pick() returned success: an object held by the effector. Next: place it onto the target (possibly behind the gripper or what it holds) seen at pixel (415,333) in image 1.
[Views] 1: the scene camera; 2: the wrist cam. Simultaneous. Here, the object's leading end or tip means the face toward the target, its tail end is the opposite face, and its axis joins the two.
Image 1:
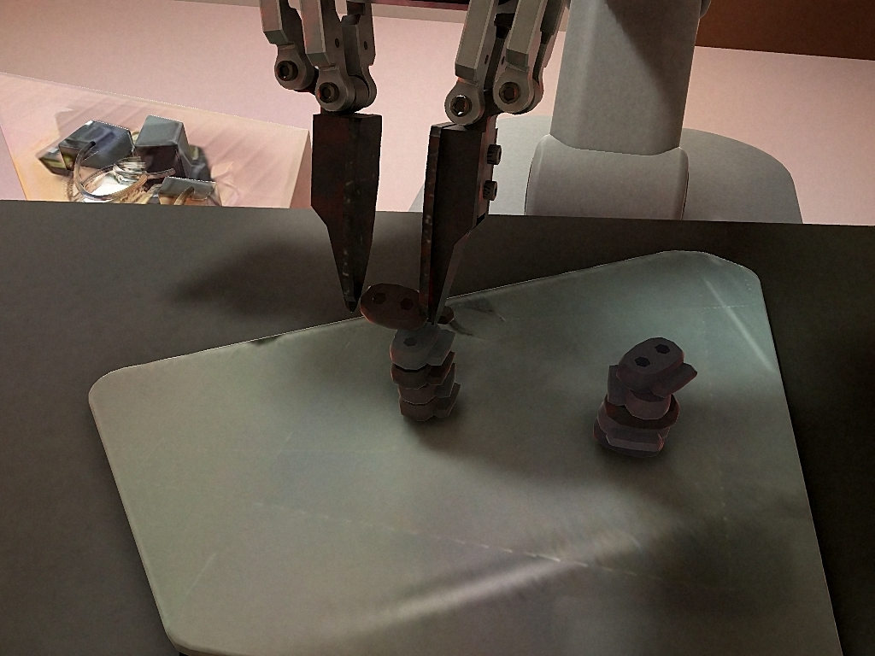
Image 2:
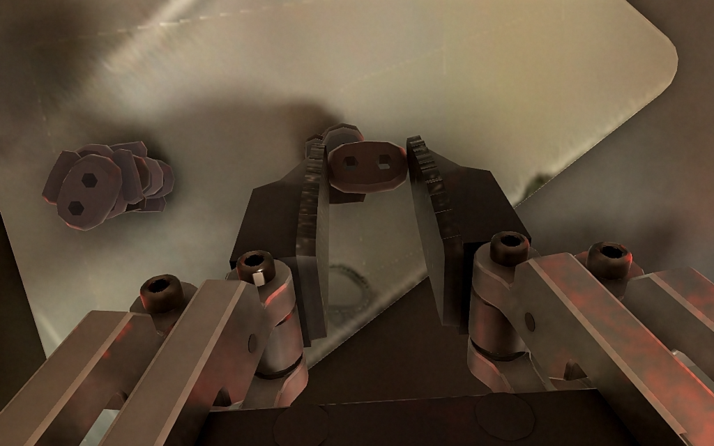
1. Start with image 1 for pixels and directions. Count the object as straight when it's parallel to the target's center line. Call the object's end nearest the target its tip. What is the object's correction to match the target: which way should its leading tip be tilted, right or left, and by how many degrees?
Left, 8.0 degrees

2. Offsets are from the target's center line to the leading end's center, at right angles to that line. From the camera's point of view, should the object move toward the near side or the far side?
Toward the near side.

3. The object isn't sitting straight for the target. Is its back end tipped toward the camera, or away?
Toward

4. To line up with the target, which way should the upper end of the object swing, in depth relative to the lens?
Away from the lens

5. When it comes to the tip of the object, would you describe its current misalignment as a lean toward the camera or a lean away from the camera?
Away

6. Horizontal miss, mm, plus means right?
-5.5 mm
